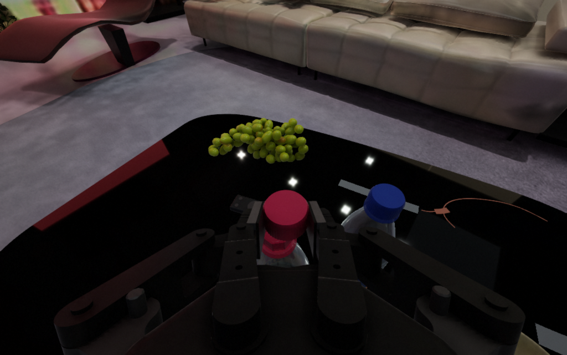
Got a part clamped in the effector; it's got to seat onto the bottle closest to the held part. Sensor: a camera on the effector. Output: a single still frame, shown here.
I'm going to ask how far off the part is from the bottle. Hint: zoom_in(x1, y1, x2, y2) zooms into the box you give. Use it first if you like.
zoom_in(210, 190, 320, 300)
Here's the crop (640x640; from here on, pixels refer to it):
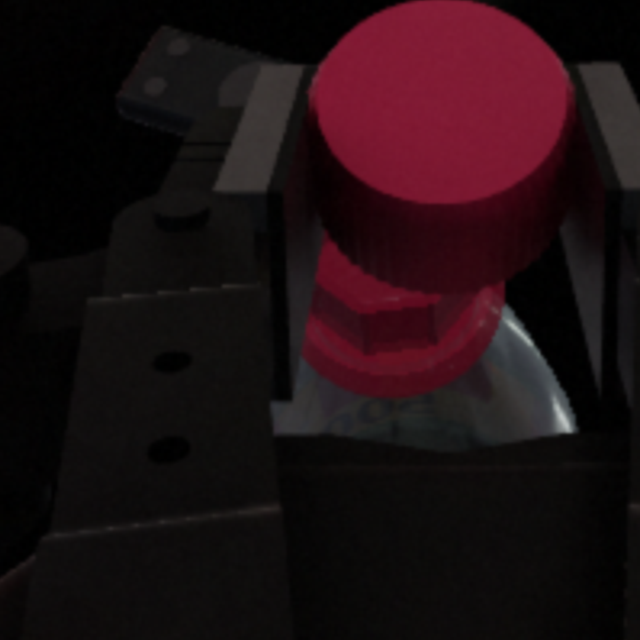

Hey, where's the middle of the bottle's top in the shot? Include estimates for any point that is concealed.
(387, 227)

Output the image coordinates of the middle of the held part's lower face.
(442, 175)

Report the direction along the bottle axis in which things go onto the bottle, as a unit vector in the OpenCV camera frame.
[0.02, 0.67, 0.74]

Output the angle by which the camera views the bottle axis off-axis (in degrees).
29 degrees

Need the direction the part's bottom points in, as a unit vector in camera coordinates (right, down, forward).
[0.01, 0.69, 0.73]

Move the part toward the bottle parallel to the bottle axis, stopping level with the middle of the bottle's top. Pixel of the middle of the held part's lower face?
(444, 268)

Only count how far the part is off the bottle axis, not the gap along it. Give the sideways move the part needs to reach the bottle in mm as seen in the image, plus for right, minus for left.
-7.1 mm

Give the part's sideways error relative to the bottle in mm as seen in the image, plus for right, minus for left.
+7.1 mm

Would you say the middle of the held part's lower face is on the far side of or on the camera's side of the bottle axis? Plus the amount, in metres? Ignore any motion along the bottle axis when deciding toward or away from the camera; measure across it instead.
Camera's side, 0.0064 m

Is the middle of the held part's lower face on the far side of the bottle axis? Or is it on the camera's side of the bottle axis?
Camera's side
